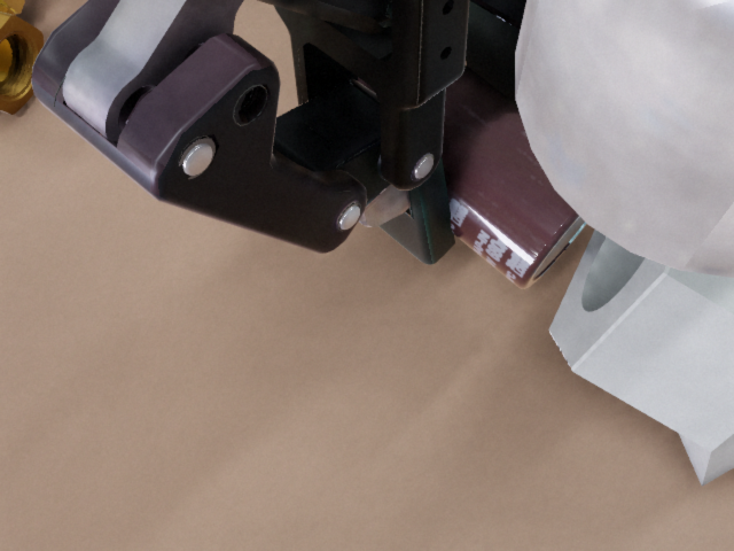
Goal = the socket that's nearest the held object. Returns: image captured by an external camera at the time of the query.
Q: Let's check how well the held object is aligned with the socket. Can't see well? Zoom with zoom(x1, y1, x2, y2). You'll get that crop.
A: zoom(370, 110, 730, 470)
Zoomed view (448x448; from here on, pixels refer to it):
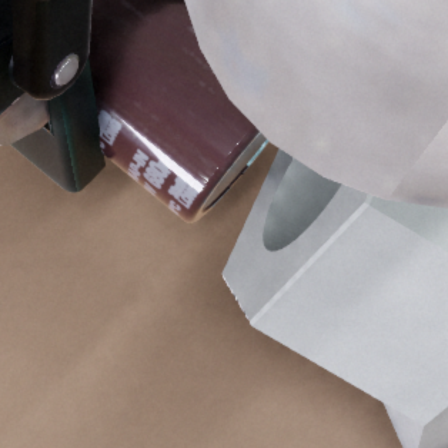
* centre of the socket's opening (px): (318, 166)
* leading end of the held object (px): (247, 158)
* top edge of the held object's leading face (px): (304, 88)
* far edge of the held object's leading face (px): (251, 164)
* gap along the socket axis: 7.7 mm
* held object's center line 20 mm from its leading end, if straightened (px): (145, 97)
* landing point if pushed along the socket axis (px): (286, 181)

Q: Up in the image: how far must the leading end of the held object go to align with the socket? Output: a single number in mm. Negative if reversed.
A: 4.7

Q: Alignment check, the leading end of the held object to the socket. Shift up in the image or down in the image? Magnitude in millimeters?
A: 4.7 mm up

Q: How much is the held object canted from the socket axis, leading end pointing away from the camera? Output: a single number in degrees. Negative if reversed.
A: -18

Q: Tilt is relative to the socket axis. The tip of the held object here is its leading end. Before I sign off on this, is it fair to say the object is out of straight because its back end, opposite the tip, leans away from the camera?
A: Yes

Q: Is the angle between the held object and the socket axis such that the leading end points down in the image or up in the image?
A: down

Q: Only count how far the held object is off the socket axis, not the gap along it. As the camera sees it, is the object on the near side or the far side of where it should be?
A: the far side

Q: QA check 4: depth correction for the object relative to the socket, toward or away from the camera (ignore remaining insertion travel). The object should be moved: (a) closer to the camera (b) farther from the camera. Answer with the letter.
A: a
